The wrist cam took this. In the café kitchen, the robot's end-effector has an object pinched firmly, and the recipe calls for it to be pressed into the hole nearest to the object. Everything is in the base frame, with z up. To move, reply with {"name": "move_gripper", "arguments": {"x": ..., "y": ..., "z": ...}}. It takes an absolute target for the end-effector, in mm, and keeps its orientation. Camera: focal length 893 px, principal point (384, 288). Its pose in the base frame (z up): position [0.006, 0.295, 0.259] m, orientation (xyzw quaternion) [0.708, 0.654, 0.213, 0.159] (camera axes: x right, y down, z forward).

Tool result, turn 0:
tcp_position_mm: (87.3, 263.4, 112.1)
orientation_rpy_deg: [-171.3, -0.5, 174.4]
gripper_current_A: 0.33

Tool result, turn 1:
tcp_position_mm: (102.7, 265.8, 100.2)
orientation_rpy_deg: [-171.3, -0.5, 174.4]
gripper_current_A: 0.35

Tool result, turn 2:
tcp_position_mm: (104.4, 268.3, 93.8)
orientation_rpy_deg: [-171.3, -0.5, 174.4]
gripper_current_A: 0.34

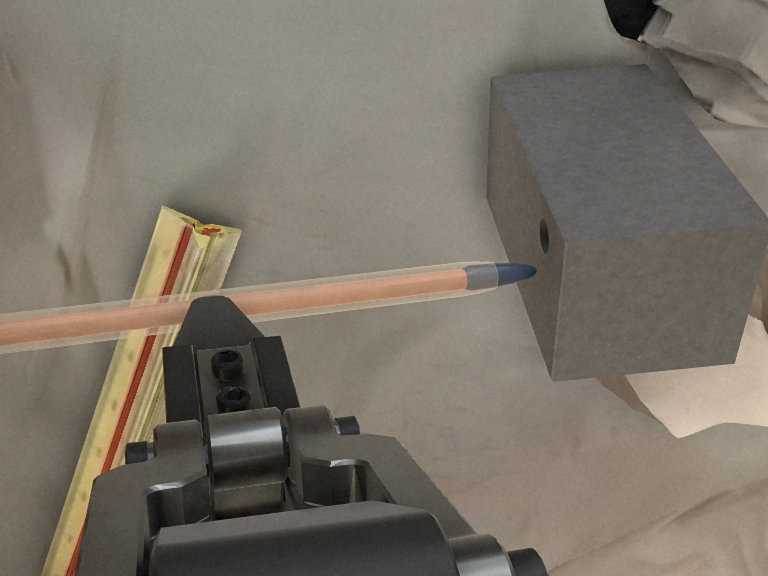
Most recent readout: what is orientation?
[-171.3, -0.5, 174.4]

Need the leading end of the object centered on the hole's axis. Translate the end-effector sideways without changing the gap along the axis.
{"name": "move_gripper", "arguments": {"x": 99.0, "y": 268.3, "z": 87.2}}
